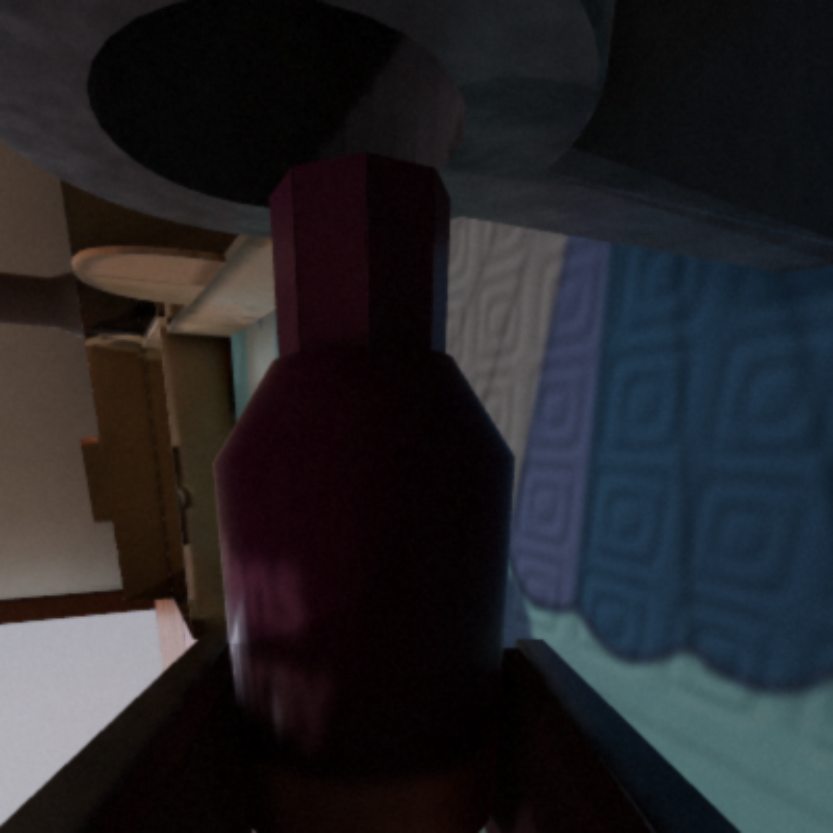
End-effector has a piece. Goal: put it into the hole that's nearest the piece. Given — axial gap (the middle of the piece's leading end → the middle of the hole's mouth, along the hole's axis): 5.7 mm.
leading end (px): (360, 198)
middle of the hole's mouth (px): (285, 135)
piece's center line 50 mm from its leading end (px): (368, 711)
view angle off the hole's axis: 68 degrees
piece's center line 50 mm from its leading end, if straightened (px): (359, 709)
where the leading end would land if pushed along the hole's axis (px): (360, 114)
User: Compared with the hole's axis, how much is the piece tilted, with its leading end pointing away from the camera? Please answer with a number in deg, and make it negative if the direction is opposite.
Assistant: 1
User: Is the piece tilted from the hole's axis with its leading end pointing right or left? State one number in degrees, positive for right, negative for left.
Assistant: -1
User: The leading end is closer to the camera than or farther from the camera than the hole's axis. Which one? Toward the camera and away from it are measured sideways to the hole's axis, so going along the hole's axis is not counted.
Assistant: closer
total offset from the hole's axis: 7.6 mm
